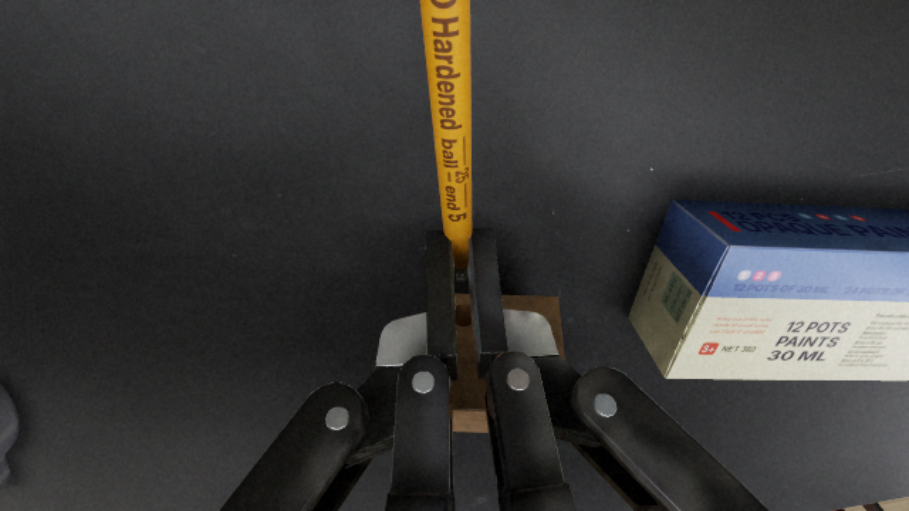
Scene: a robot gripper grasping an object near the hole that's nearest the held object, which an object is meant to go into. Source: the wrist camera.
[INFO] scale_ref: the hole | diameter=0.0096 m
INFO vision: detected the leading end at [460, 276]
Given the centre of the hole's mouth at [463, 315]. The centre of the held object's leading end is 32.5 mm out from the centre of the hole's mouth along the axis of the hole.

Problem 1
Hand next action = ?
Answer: Swing the object's rear end 3.2° right, pivoting on its leading end. Move the object 2.0 mm right and 2.0 mm farther from the camera. Then push it straight in.
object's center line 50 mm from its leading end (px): [453, 165]
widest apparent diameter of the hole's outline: 25 px
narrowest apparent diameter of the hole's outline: 22 px
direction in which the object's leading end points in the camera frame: [0.04, 0.54, 0.84]
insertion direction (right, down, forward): [-0.01, 0.54, 0.84]
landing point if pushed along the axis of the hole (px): [458, 319]
